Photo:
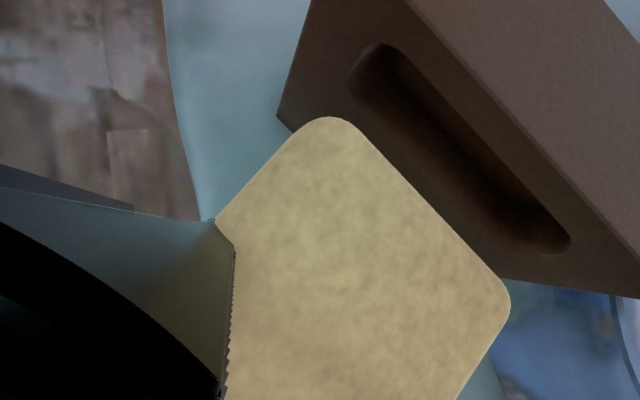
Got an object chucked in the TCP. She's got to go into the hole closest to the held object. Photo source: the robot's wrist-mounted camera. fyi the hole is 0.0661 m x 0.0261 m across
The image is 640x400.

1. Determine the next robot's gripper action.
Tilt the object's tail end 4.3 degrees to the near side, pivoting on its leading end. Roll it 8.0 degrees counterclockwise, as seen from its tail end. Shift the object 0.9 mm left. Then guide it straight in.

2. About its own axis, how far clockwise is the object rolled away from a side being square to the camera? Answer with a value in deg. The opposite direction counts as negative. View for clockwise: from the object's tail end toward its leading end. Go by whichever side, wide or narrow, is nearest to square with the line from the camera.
+28.6
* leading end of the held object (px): (416, 206)
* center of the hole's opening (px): (449, 161)
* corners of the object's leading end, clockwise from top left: (319, 125), (347, 107), (517, 289), (463, 272)
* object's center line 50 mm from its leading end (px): (274, 389)
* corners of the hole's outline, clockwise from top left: (379, 26), (589, 255), (496, 251), (339, 86)
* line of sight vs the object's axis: 69.8 degrees
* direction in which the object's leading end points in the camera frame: [0.64, -0.75, 0.18]
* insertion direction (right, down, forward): [0.66, -0.71, 0.25]
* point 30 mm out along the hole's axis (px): (373, 252)
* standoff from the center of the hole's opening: 14.8 mm
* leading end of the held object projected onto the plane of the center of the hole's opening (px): (452, 163)
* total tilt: 4.6 degrees
